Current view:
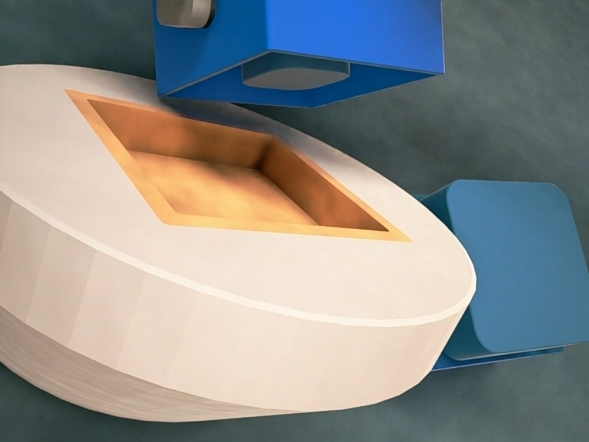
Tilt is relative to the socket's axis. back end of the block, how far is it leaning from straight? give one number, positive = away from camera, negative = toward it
+22°

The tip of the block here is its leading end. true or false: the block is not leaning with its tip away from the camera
true

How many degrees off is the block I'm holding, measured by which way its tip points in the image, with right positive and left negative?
24°

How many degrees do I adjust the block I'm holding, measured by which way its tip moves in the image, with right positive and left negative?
-24°

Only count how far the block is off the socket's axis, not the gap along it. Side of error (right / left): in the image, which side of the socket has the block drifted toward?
Right

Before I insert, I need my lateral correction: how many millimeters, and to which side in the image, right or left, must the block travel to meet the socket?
7.9 mm, left

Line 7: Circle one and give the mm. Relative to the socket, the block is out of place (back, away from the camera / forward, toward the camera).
Back, away from the camera, 28.4 mm
